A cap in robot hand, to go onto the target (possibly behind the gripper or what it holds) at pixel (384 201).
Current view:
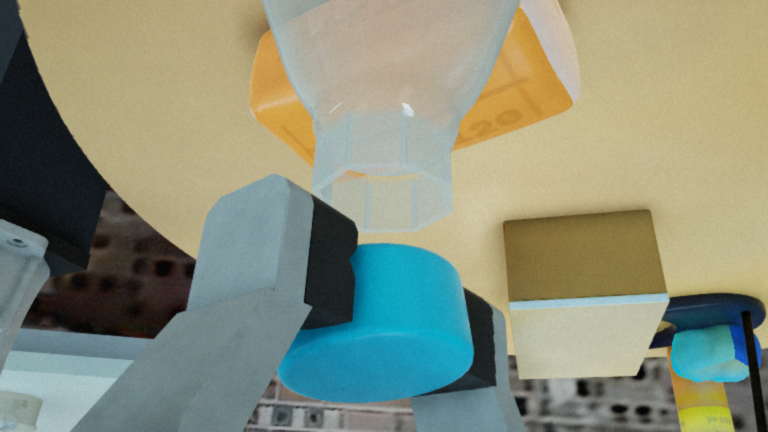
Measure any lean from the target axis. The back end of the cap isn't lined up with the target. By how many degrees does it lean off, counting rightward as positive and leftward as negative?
+6°

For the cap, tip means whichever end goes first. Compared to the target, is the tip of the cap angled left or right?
Left.

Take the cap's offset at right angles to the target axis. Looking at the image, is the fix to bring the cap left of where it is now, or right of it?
The fix is to bring it right.

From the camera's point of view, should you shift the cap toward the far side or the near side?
The near side

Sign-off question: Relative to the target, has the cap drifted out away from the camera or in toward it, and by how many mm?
Out away from the camera, 3.5 mm

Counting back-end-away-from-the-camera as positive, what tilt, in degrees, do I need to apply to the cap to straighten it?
5 degrees
